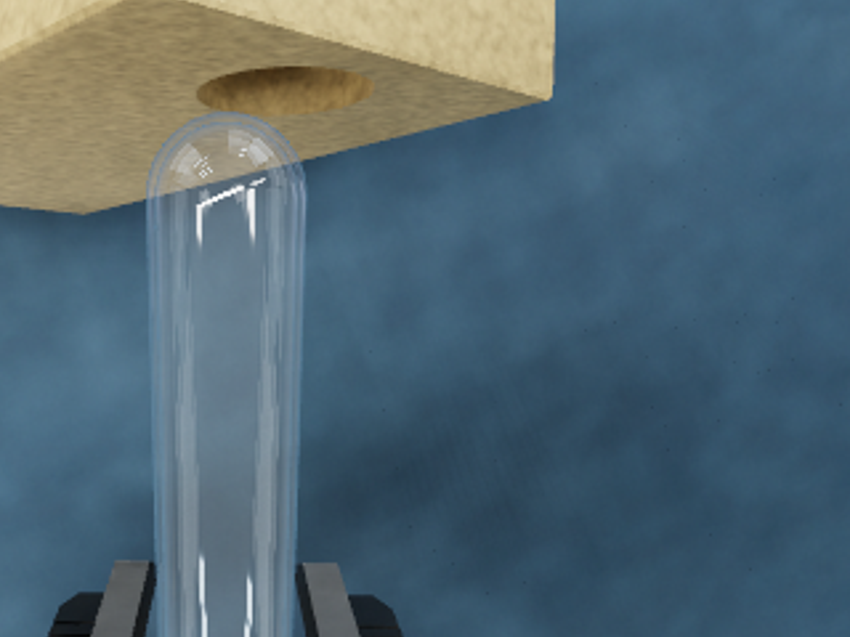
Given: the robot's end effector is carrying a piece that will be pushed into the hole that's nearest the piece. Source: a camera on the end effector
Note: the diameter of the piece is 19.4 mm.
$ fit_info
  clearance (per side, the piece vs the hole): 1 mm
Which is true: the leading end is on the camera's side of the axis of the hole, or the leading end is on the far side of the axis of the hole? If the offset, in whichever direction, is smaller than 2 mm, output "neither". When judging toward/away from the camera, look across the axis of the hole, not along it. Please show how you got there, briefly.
Leading end at (226, 111), hole at (284, 92)
Gap along the axis ≈ 3.0 mm
Pushed straight in, it lands at (226, 85)
Its miss has a component of 9.7 px towards the camera
Scale that way ≈ 2.33 px/mm
Offset = 9.7 / 2.33 = 4.2 mm
Answer: Camera's side
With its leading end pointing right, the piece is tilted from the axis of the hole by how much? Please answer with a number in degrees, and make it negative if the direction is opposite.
+1
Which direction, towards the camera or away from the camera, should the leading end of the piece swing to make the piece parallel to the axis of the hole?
Away
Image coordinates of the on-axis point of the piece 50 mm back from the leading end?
(225, 506)
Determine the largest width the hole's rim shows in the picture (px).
178 px
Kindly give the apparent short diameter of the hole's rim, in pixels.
49 px
